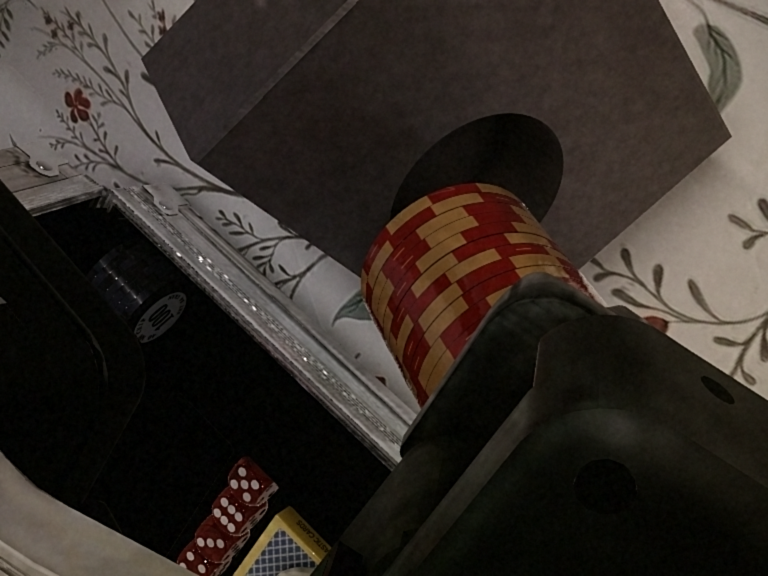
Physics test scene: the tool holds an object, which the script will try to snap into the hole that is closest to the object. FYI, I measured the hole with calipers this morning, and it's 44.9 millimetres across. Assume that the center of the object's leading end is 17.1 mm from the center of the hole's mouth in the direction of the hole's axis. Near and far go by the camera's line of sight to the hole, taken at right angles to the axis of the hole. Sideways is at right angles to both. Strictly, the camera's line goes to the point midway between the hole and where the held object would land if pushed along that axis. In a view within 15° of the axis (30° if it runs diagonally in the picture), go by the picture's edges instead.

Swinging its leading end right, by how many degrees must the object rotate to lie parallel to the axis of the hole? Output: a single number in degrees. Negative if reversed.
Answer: -1
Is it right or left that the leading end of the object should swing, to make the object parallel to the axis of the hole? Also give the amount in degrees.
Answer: Left, 1°
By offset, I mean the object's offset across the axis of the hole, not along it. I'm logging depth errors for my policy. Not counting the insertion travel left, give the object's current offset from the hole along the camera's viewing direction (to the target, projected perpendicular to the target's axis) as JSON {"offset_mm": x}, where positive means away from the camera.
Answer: {"offset_mm": -9.3}
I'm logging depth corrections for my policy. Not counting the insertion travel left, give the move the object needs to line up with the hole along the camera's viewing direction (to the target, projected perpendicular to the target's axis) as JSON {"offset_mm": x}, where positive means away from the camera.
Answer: {"offset_mm": 9.3}
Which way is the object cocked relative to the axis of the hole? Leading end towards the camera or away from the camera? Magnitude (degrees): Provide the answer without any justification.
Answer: Away, 4°
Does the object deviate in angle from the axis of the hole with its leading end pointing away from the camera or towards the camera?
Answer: Away
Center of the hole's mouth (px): [478, 199]
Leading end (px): [448, 262]
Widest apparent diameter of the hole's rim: 198 px
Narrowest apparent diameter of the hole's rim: 131 px
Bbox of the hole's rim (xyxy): [389, 113, 563, 275]
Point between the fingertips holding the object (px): [572, 425]
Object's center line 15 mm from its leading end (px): [478, 307]
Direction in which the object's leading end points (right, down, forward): [-0.35, -0.62, 0.70]
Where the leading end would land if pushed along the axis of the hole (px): [413, 214]
